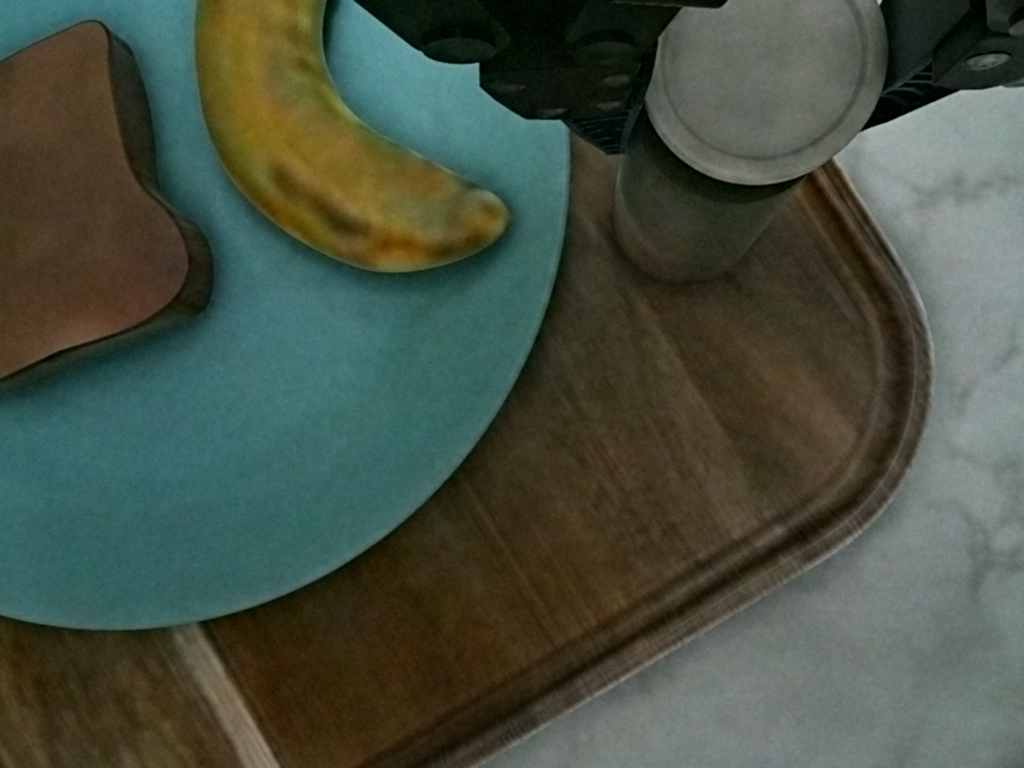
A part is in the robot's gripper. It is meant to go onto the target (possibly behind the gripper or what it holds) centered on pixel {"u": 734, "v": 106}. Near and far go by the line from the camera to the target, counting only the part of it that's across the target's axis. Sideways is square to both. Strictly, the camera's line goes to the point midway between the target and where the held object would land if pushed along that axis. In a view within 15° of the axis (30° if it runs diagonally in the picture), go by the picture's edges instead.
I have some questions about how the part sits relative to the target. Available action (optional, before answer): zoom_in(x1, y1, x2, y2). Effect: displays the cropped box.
zoom_in(590, 0, 950, 360)
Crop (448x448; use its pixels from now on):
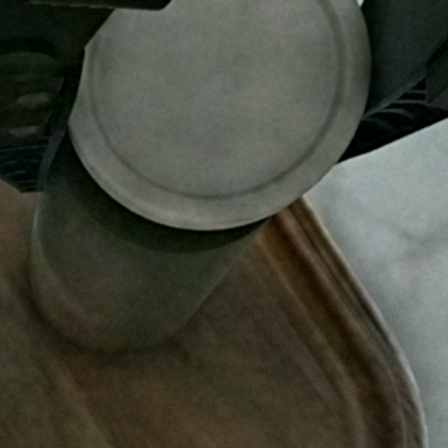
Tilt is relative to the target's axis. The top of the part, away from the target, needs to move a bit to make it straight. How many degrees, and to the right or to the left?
2° to the left
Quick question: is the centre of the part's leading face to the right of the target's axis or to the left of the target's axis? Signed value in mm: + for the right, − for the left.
+0.4
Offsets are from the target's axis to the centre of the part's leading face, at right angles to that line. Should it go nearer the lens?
Yes
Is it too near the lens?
No
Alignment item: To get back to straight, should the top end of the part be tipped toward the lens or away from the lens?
The top end should be tipped 3° away from the lens.
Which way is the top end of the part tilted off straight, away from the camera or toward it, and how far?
Toward the camera, 3 degrees
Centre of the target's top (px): (180, 132)
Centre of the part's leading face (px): (208, 83)
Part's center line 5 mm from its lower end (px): (216, 70)
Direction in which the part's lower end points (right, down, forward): [0.07, -0.02, 1.00]
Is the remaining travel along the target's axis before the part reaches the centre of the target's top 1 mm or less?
No
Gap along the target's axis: 13.2 mm
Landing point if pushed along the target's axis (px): (190, 118)
